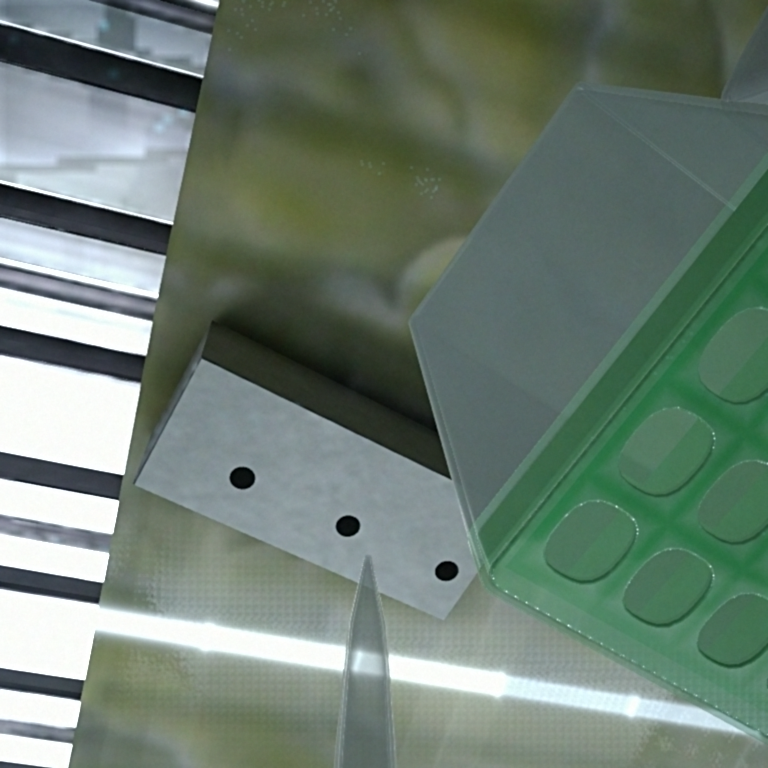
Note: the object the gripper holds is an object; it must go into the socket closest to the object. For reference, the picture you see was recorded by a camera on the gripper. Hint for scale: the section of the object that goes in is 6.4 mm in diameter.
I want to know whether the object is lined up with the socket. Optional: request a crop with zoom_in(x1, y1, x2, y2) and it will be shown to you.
zoom_in(260, 440, 450, 630)
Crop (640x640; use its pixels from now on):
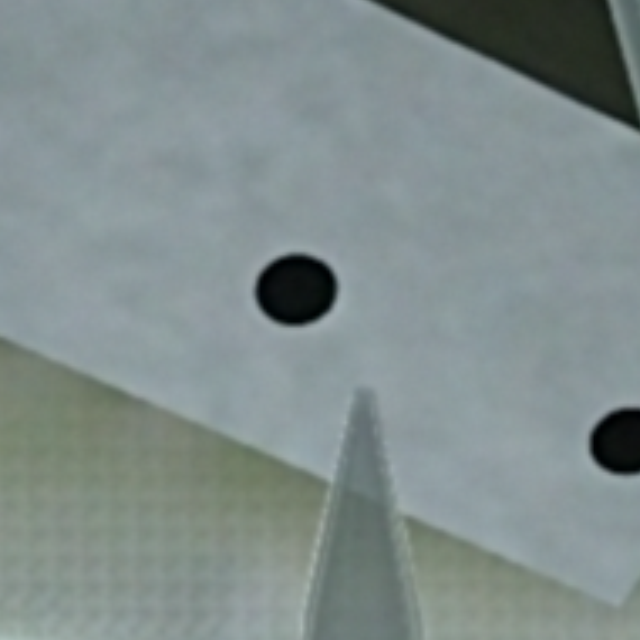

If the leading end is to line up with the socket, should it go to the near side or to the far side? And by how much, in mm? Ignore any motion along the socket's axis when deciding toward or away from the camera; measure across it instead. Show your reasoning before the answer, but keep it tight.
Leading end at (364, 398), socket at (296, 290)
Gap along the axis ≈ 25.9 mm
Pushed straight in, it lands at (343, 225)
Its miss has a component of 58.8 px to the near side
Scale that way ≈ 10.4 px/mm
Offset = 58.8 / 10.4 = 5.7 mm
Answer: Far side, 5.7 mm

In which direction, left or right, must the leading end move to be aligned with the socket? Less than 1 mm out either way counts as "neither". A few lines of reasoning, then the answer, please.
Leading end at (364, 398), socket at (296, 290)
Gap along the axis ≈ 25.9 mm
Pushed straight in, it lands at (343, 225)
Its miss has a component of 53.2 px right
Scale that way ≈ 11.97 px/mm
Offset = 53.2 / 11.97 = 4.4 mm
Answer: Left

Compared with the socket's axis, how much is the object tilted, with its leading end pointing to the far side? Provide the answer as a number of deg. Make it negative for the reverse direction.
9

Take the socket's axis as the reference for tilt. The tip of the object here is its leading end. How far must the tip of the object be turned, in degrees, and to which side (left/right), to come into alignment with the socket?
3 degrees, left

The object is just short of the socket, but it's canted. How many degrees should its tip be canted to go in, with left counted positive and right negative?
+3°

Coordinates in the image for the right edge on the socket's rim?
(338, 285)

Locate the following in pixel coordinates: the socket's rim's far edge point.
(300, 326)

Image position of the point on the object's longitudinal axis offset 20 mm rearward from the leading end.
(362, 522)

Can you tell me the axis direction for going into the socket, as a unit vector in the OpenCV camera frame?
[-0.08, -0.37, 0.92]

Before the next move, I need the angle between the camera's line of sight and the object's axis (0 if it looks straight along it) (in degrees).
25 degrees

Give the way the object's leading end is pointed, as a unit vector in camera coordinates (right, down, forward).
[-0.01, -0.24, 0.97]
